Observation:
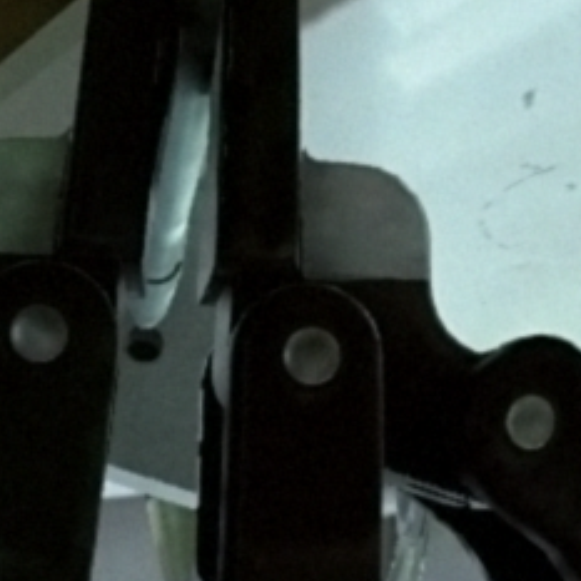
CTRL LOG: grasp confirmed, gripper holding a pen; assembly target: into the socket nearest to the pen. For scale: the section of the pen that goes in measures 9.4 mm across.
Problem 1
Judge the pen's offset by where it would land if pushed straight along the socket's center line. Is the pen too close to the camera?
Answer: No.
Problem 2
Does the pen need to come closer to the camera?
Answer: Yes.
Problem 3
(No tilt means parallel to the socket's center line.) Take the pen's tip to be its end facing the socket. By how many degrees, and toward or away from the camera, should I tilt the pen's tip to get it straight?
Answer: 4 degrees, toward the camera.
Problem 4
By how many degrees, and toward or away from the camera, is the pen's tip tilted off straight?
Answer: 4 degrees, away from the camera.
